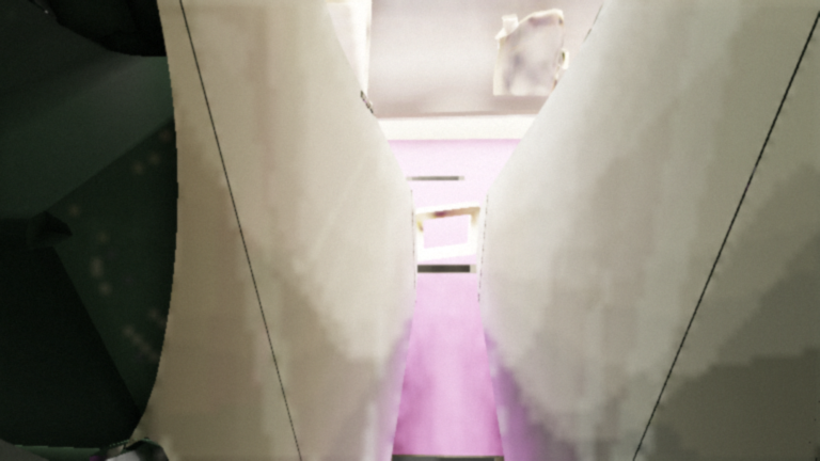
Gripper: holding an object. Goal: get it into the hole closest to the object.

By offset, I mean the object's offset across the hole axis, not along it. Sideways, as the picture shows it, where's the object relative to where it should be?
Too far right
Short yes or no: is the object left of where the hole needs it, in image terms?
No
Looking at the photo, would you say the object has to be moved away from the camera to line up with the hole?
Yes
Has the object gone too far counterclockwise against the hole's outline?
Yes
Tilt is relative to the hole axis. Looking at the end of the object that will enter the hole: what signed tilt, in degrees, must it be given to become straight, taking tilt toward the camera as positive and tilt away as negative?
12°
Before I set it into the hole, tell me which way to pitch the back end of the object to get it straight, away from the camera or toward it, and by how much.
Away from the camera by 12°
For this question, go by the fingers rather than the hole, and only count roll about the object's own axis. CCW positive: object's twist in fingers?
+13°
